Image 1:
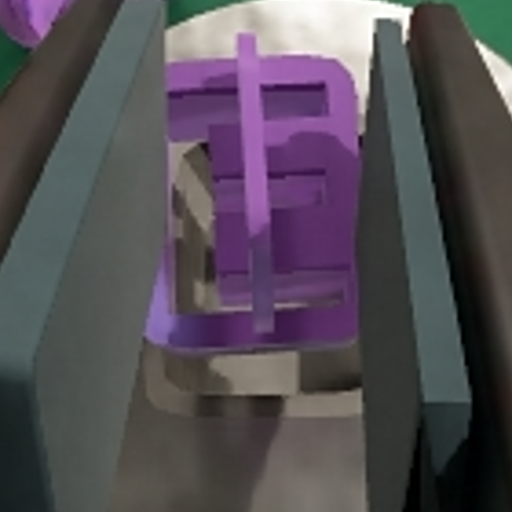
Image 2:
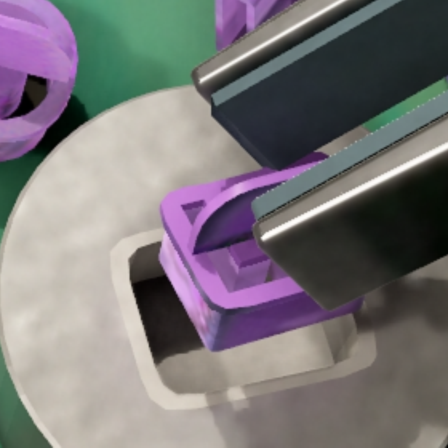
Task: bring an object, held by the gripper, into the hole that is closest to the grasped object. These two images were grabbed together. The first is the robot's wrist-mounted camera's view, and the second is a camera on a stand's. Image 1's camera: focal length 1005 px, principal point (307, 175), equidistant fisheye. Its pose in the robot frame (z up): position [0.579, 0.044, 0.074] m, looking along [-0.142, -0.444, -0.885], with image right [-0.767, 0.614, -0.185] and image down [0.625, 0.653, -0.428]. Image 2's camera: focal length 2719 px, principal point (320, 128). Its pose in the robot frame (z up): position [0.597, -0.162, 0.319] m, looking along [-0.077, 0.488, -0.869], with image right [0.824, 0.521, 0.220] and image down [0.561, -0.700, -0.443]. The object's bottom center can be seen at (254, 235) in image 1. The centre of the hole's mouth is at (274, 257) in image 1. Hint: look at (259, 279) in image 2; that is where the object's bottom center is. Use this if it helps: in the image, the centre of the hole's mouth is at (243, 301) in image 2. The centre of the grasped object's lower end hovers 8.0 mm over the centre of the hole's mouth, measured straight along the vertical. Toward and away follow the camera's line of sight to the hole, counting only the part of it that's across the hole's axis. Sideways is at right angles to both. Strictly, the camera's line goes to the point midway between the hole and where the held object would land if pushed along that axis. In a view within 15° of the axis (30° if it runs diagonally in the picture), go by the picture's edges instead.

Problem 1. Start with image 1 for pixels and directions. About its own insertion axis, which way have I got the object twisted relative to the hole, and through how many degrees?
Counterclockwise, through 6 degrees.
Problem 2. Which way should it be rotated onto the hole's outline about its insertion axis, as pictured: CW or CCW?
CW
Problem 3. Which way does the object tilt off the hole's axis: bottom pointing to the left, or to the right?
left
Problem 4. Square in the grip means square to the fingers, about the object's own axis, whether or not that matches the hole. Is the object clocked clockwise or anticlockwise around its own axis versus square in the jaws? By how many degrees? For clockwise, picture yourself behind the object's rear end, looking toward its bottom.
anticlockwise, 7°
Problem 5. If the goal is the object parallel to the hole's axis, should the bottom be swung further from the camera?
no
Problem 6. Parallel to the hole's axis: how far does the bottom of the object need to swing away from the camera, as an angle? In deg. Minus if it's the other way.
-9
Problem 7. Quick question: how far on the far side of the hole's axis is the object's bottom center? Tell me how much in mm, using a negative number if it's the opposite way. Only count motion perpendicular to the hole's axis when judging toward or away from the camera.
-0.5
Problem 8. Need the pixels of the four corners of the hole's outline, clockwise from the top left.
(178, 141), (384, 127), (385, 392), (157, 394)
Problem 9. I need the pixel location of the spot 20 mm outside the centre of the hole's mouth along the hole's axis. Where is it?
(225, 177)
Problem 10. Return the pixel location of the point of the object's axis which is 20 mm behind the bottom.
(253, 153)
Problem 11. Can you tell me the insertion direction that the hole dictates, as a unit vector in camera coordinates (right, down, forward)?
[0.19, 0.43, 0.88]
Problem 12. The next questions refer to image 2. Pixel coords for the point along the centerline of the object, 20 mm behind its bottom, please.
(286, 188)
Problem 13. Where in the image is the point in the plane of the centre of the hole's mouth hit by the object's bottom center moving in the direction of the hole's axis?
(248, 302)
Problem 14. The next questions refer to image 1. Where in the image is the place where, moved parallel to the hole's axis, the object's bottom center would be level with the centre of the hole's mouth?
(271, 264)
